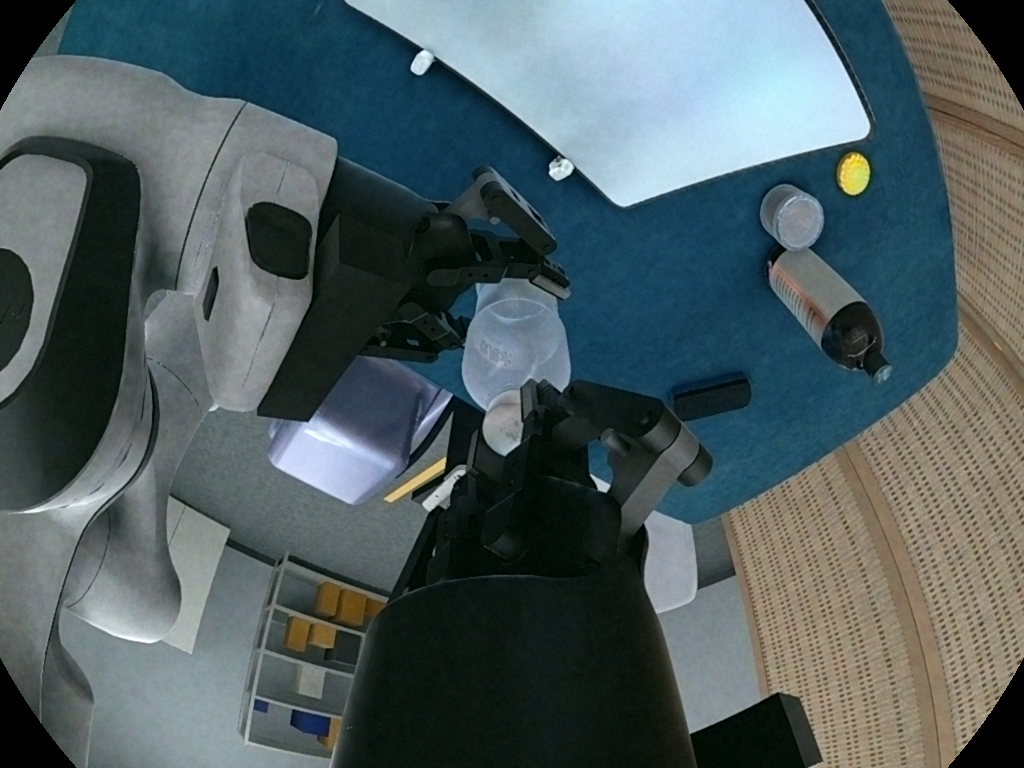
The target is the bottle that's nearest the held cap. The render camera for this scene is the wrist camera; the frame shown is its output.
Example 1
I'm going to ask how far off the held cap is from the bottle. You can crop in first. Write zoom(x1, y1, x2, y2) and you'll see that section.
zoom(480, 350, 580, 450)
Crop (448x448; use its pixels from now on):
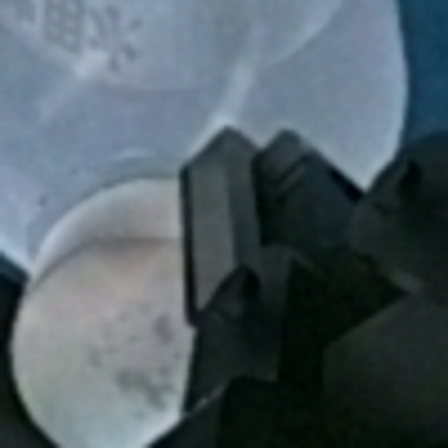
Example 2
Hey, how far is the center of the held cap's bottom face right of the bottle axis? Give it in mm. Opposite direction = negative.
0
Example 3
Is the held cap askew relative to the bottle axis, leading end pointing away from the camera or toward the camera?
away
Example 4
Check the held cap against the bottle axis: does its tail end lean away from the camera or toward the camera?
toward
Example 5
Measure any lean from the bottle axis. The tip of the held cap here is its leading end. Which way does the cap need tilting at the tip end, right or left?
Left
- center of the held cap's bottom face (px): (162, 302)
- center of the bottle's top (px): (160, 252)
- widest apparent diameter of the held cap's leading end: 266 px
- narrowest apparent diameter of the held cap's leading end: 237 px
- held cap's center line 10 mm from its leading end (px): (155, 343)
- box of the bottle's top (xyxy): [29, 156, 293, 339]
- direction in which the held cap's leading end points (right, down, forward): [0.08, -0.36, 0.93]
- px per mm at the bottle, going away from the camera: 5.9
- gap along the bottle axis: 8 mm
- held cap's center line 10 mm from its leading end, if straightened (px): (161, 370)
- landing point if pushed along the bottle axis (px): (162, 252)
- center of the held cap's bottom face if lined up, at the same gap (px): (160, 302)
